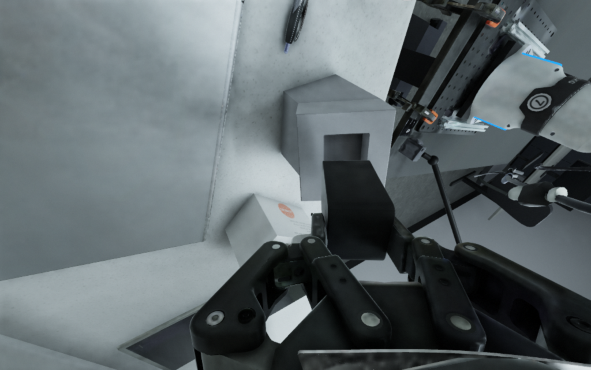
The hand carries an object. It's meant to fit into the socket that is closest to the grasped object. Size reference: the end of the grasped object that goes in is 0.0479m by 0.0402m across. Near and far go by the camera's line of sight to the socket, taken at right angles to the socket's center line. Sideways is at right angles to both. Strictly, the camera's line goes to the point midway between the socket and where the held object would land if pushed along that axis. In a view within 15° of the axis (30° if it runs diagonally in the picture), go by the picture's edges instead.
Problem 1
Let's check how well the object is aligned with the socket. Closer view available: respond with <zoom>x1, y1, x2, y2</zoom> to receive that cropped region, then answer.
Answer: <zoom>240, 110, 400, 270</zoom>
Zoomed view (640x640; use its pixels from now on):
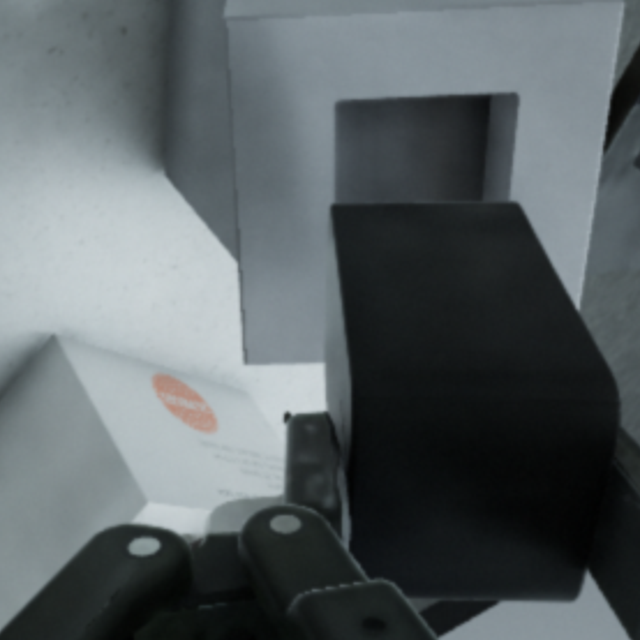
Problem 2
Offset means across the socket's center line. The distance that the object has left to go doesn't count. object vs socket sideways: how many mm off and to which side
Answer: 8.1 mm, left
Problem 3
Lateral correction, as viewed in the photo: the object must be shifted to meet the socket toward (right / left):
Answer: Right
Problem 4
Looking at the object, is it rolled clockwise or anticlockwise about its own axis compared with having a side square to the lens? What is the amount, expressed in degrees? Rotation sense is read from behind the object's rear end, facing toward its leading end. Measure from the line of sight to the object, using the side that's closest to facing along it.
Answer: Clockwise, 16 degrees
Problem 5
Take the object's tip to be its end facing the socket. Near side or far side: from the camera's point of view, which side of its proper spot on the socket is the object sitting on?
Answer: Far side
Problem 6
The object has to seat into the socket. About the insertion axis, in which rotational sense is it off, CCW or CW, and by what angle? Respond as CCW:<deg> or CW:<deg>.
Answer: CW:2
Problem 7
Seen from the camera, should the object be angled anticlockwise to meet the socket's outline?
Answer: Yes
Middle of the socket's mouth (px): (421, 195)
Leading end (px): (412, 286)
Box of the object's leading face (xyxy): [323, 203, 513, 361]
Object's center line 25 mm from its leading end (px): (428, 345)
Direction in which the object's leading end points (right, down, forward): [0.05, -0.50, 0.86]
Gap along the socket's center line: 31.0 mm
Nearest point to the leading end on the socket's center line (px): (440, 250)
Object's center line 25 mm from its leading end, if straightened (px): (428, 344)
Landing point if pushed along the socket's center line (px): (397, 228)
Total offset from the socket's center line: 10.7 mm
